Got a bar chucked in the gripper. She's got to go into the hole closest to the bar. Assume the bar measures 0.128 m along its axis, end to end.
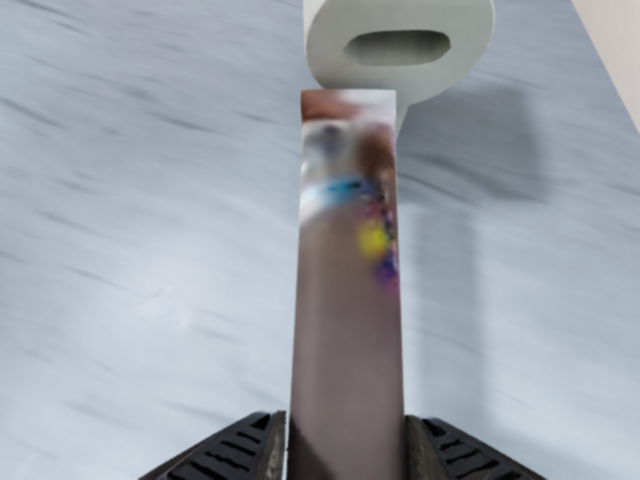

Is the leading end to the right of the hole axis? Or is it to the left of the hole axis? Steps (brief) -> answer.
Leading end at [348, 89], hole at [396, 49]
Gap along the axis ≈ 1.0 mm
Pushed straight in, it lands at [348, 86]
Its miss has a component of 51.5 px left
Scale that way ≈ 4.54 px/mm
Offset = 51.5 / 4.54 = 11.3 mm
=> Left

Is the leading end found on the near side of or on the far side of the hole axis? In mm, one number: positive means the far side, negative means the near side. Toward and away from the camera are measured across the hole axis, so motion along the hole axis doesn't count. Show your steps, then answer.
Leading end at [348, 89], hole at [396, 49]
Gap along the axis ≈ 1.0 mm
Pushed straight in, it lands at [348, 86]
Its miss has a component of 29.3 px to the far side
Scale that way ≈ 3.27 px/mm
Offset = 29.3 / 3.27 = 9.0 mm
=> 9.0

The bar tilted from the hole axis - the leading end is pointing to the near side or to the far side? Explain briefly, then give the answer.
If it were straight, the bar would be seen about 49° from end-on
It's seen about 51° from end-on
Its rear end leans 51 - 49 = 2° to the far side, so its leading end points to the near side
=> Near side

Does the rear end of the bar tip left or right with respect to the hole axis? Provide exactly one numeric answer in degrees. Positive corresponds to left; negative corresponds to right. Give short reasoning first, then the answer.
Leading end at [348, 89]
50 mm back along its center line: [346, 301]
If it were straight, that would be at [361, 299]
The difference has a component of 15.6 px left
At about 5.15 px/mm, that's 15.6 / 5.15 = 3.0 mm
Its rear end leans asin(3.0 / 50) = 3° that way, so its leading end points right
=> 3
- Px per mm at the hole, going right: 4.9
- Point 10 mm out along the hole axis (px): [401, 87]
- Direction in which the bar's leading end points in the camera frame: [0.03, -0.95, 0.32]
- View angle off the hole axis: 45°
